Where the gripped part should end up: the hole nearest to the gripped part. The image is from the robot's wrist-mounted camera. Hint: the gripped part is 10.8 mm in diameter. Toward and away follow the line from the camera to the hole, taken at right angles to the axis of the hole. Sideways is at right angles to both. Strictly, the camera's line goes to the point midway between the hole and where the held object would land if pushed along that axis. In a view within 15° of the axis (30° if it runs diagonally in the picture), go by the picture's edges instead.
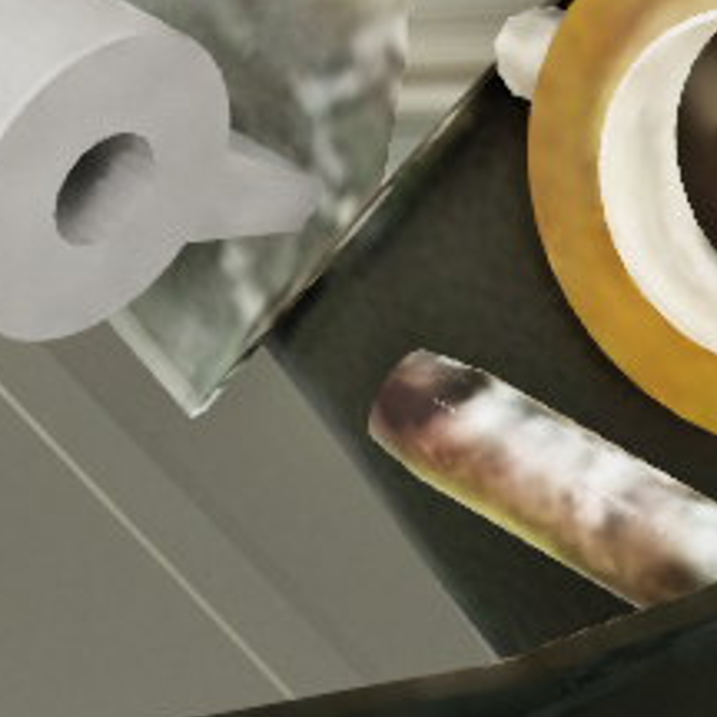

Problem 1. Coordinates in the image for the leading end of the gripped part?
(401, 394)

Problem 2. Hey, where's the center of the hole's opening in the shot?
(106, 189)

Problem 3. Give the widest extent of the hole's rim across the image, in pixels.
129

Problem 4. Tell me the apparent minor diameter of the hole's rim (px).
78

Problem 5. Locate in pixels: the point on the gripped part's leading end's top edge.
(429, 348)

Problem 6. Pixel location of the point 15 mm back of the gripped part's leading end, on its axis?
(538, 474)

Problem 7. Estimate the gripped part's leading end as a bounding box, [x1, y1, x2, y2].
[367, 347, 434, 441]

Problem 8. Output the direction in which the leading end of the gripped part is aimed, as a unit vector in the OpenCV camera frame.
[-0.85, -0.42, 0.31]

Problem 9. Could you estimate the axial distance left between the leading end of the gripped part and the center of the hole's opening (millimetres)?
34.9

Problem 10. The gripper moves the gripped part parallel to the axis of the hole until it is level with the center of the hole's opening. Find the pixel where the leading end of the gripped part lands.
(116, 220)

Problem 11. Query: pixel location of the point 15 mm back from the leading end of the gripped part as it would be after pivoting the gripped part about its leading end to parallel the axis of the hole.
(537, 477)

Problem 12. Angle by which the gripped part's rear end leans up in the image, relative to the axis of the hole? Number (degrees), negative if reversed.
1

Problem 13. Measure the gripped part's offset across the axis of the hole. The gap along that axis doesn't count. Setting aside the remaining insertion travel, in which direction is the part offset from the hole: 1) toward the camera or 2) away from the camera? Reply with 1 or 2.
2

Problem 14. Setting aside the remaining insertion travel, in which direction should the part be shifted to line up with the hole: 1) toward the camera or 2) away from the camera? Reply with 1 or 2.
1

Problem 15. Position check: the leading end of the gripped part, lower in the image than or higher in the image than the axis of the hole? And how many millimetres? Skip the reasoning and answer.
2.0 mm lower
